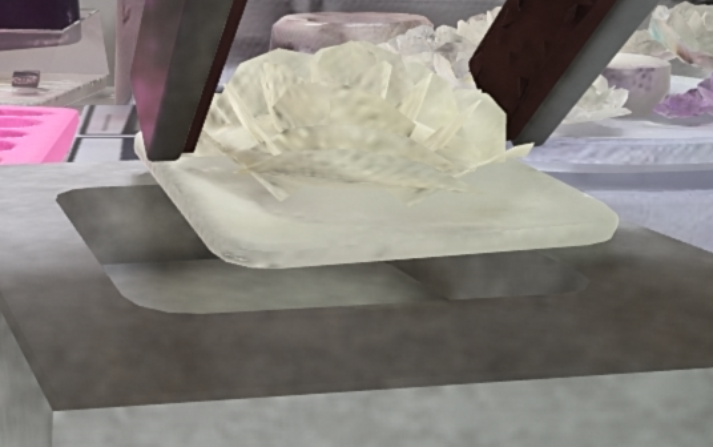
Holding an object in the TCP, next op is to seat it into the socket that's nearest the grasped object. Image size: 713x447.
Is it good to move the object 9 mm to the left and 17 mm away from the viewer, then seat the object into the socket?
No. That move goes the wrong way. Tilt the object's back end 5 deg away from the viewer, pivoting on its lower end. Move the object 9 mm to the left and 17 mm toward the viewer. Then slide it straight in.
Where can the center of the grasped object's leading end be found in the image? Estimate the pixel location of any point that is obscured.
[340, 187]
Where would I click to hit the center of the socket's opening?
[281, 231]
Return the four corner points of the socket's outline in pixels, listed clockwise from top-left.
[30, 188], [373, 176], [621, 291], [140, 316]
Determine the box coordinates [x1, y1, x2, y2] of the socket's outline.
[30, 176, 621, 316]
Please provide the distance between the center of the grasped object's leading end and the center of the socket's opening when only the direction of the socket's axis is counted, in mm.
4
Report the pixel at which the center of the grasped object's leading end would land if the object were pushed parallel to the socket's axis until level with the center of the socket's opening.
[339, 209]
